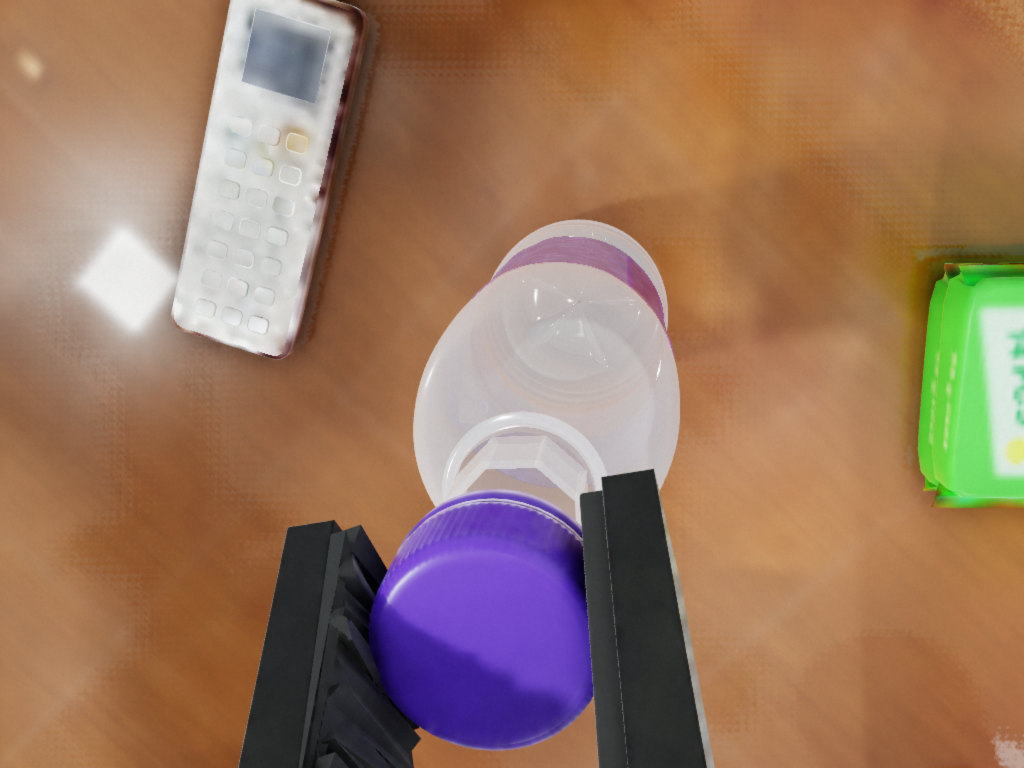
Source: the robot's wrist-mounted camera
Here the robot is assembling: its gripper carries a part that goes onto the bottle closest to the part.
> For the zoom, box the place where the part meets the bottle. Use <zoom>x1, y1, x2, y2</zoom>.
<zoom>270, 290, 700, 720</zoom>
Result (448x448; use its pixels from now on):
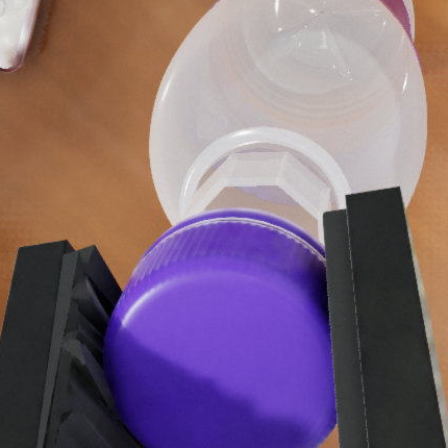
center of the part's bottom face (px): (240, 310)
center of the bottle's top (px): (255, 246)
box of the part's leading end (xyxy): [131, 206, 352, 409]
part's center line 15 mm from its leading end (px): (224, 370)
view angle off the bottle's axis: 24°
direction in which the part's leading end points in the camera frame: [0.12, -0.27, 0.96]
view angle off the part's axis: 28°
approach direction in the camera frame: [0.12, -0.25, 0.96]
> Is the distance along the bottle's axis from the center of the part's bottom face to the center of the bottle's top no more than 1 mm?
no
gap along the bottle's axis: 27.6 mm
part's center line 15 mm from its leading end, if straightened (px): (224, 368)
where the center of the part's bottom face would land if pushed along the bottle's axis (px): (262, 231)
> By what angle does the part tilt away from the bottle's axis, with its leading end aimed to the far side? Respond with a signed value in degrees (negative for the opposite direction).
-1
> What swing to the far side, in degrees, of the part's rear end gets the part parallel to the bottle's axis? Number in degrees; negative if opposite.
-1
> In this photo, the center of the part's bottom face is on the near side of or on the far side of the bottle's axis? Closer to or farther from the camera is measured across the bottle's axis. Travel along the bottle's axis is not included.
near side
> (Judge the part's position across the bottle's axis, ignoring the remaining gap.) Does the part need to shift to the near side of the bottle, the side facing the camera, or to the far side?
far
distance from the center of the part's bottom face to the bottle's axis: 2.9 mm
